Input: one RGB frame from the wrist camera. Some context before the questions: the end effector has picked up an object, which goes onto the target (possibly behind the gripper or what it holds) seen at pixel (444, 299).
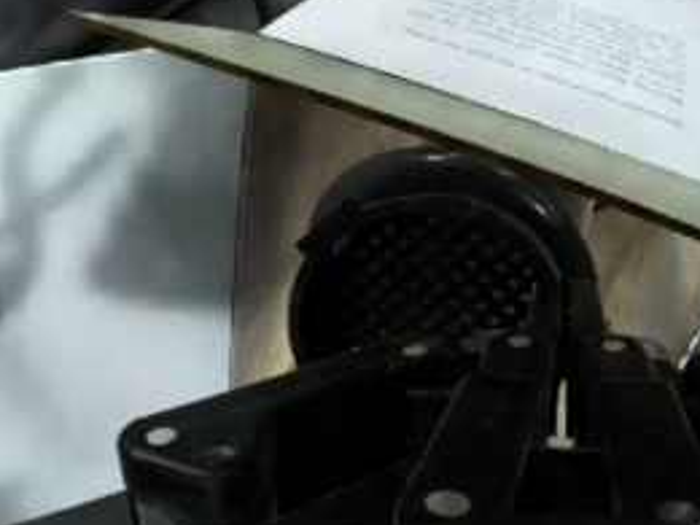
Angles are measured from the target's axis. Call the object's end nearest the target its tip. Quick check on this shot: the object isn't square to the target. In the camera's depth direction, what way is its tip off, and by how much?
Away from the camera, 13°

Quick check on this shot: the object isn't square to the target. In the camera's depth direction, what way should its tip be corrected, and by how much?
Toward the camera, 13°

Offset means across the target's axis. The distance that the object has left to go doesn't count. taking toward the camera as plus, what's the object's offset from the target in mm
+6.7 mm
